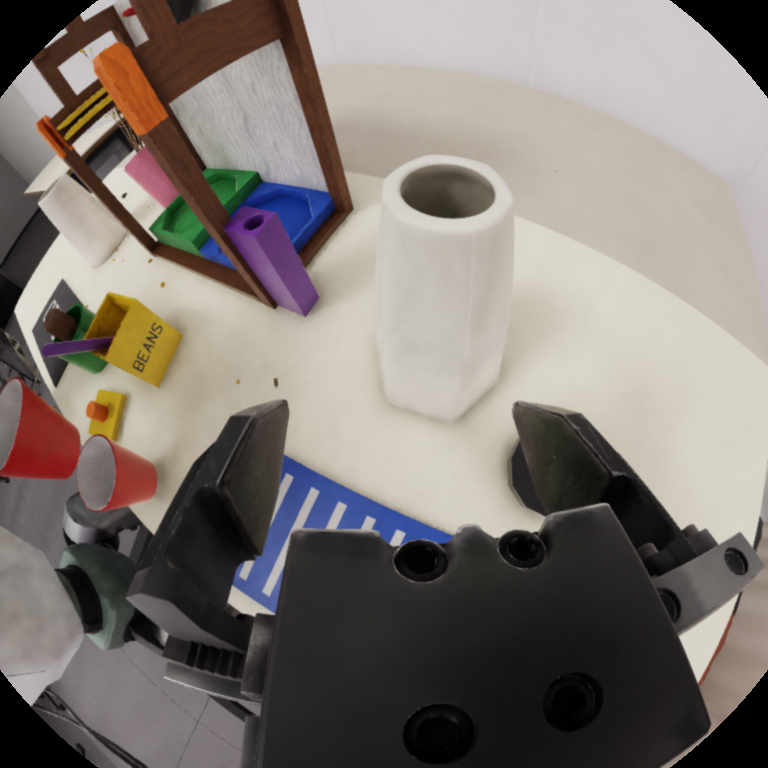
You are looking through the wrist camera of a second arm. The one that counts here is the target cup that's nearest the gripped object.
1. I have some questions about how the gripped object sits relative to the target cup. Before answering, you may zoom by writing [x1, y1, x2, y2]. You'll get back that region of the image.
[0, 370, 170, 540]
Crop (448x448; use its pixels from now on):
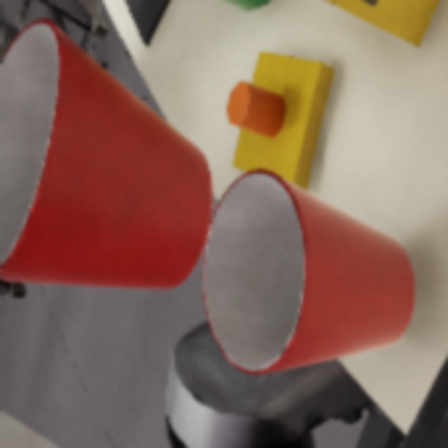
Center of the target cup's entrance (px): [250, 270]
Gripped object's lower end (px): [174, 215]
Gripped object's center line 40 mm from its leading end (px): [41, 160]
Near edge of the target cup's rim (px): [303, 282]
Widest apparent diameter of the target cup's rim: 193 px
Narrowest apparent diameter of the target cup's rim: 98 px
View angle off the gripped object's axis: 58°
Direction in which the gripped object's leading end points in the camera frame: [0.06, 0.40, 0.91]
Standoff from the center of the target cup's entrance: 29.9 mm
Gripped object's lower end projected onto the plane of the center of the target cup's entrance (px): [264, 235]
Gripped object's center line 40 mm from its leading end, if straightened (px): [35, 177]

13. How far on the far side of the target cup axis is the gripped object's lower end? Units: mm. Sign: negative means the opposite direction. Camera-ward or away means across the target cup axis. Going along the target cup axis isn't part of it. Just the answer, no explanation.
-5.8

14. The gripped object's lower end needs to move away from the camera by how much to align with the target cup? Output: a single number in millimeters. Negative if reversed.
5.8

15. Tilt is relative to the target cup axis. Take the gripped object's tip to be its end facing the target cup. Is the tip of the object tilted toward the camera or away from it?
away

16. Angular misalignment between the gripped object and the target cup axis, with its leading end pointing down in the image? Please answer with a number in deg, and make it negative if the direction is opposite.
5

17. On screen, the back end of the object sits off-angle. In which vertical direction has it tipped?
Up

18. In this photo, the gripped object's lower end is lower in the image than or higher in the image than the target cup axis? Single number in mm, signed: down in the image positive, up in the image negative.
-9.7
